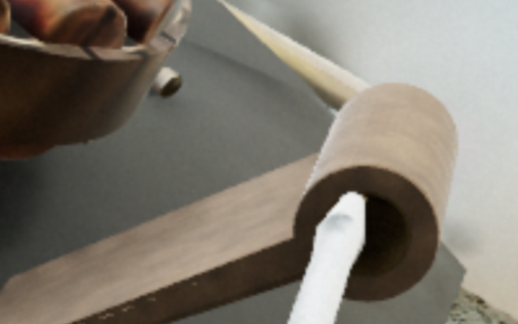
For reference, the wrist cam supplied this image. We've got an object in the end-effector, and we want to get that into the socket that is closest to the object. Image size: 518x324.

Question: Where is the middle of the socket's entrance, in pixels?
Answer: (365, 235)
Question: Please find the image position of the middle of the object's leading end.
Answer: (352, 204)
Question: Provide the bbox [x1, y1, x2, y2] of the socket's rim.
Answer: [322, 194, 408, 274]
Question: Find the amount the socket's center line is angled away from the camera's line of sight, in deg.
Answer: 20°
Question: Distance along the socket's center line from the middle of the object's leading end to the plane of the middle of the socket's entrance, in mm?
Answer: 8.3 mm
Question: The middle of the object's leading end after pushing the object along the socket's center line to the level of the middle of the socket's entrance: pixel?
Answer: (359, 184)
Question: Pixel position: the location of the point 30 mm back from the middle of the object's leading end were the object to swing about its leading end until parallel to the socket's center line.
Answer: (321, 291)
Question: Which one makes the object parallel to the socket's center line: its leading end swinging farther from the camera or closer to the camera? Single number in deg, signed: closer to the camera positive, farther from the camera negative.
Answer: -1
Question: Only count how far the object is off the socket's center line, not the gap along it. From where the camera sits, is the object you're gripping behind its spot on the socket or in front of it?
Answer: In front
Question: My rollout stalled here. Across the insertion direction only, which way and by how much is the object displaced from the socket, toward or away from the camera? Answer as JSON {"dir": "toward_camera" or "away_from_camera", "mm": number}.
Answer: {"dir": "toward_camera", "mm": 6.2}
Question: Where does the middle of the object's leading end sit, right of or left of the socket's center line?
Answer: left
